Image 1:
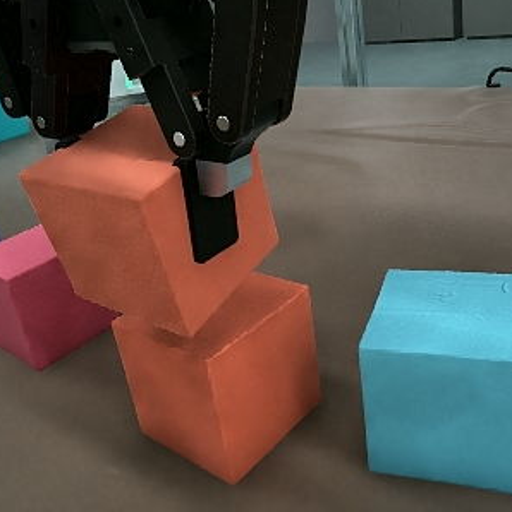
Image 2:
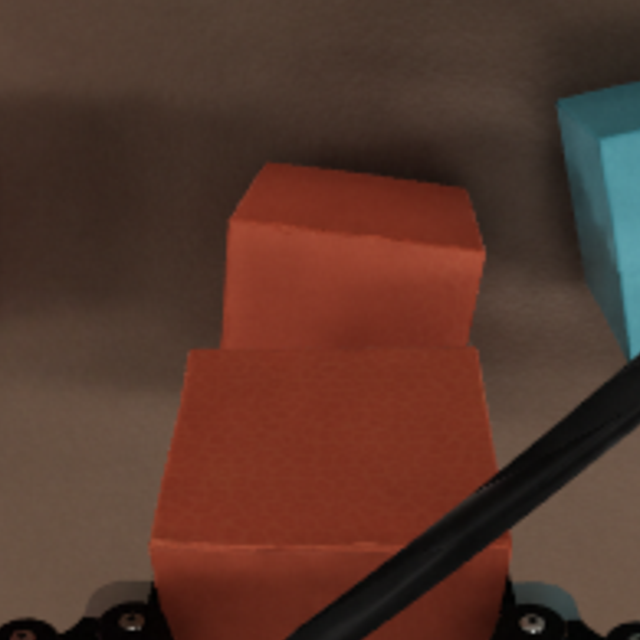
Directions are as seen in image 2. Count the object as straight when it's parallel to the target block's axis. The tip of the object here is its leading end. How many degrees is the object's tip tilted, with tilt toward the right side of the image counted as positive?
-4.6°

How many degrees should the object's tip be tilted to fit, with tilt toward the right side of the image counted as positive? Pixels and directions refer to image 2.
4.6°

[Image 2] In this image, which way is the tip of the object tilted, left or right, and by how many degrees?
Left, 4.6 degrees

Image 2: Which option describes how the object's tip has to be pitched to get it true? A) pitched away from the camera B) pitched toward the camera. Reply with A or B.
A

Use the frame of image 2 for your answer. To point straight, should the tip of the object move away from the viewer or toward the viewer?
away

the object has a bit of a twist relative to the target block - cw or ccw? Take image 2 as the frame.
ccw

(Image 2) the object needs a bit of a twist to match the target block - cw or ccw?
cw

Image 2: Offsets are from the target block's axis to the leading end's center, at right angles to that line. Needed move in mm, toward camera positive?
13 mm

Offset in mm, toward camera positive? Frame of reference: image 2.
-13 mm
